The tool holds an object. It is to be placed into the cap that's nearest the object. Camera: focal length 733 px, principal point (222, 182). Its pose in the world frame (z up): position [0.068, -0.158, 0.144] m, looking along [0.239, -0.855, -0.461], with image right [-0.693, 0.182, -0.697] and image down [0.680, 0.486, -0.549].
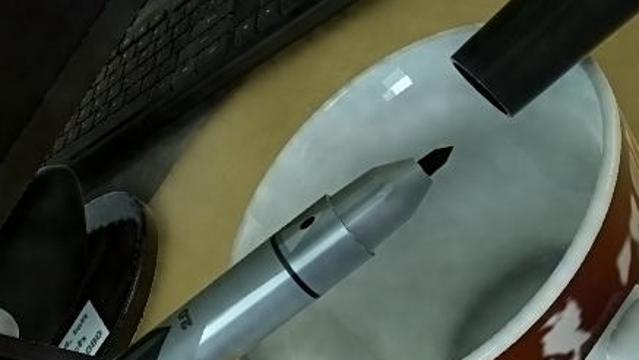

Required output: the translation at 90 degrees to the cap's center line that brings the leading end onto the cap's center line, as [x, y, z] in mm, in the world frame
[0.0, -4.8, 1.9]
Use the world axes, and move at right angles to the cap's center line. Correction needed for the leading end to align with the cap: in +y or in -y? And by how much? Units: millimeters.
-y, 4.8 mm
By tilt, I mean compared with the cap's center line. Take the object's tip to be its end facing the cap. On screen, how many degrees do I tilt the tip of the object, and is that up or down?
5°, up
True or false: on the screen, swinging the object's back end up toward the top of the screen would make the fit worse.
True
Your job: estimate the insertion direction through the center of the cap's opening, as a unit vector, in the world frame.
[-1.00, 0.00, 0.01]
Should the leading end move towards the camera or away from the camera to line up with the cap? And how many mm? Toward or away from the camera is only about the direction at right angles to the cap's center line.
Unclear from this view: somewhere between 8.0 mm towards and 5.0 mm away. A closer look or another angle would help.
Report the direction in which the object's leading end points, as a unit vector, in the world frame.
[-1.00, 0.04, -0.08]
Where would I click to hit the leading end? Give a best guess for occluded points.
(454, 145)
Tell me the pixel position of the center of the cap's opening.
(480, 88)
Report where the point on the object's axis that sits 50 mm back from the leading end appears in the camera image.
(247, 303)
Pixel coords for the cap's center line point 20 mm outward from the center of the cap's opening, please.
(399, 163)
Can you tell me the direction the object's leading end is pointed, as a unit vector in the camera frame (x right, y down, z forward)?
[0.75, -0.62, -0.23]
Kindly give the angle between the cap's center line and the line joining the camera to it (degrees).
85°
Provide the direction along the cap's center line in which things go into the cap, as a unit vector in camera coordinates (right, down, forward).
[0.69, -0.69, -0.24]
